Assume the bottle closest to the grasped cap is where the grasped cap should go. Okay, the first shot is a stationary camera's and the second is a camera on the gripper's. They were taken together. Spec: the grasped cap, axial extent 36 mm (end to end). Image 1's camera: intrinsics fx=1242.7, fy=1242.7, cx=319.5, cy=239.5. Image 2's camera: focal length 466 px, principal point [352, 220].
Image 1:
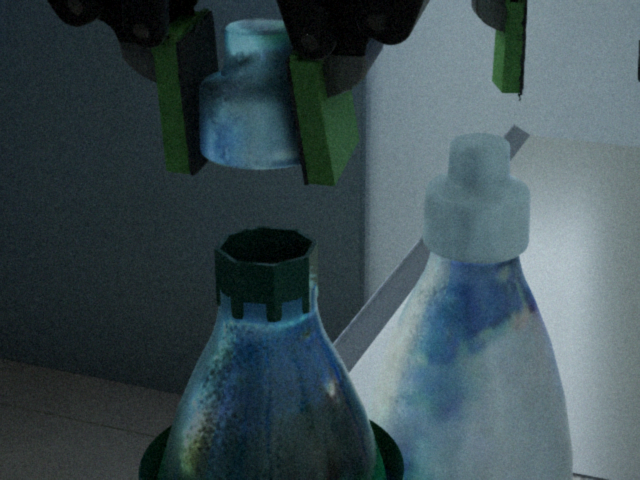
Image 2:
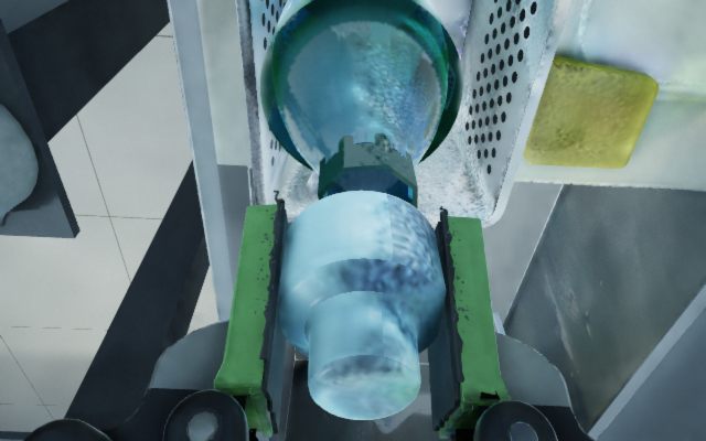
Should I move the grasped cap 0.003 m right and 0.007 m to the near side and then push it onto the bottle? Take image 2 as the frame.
Not yet. That move goes the wrong way. Shift the grasped cap 0.003 m right and 0.007 m to the far side. Then slide it straight on.
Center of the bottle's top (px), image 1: [266, 245]
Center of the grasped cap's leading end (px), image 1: [262, 151]
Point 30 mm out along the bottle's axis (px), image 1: [264, 144]
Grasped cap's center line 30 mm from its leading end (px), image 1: [260, 46]
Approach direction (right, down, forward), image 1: [0.00, 0.92, 0.39]
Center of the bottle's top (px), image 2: [368, 207]
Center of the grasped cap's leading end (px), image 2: [360, 250]
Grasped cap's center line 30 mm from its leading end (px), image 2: [363, 363]
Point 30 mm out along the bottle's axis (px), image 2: [373, 286]
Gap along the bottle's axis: 0.025 m
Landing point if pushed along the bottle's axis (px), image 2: [357, 187]
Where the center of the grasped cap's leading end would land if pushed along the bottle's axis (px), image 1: [264, 235]

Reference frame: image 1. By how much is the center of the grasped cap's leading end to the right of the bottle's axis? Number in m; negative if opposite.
-0.001
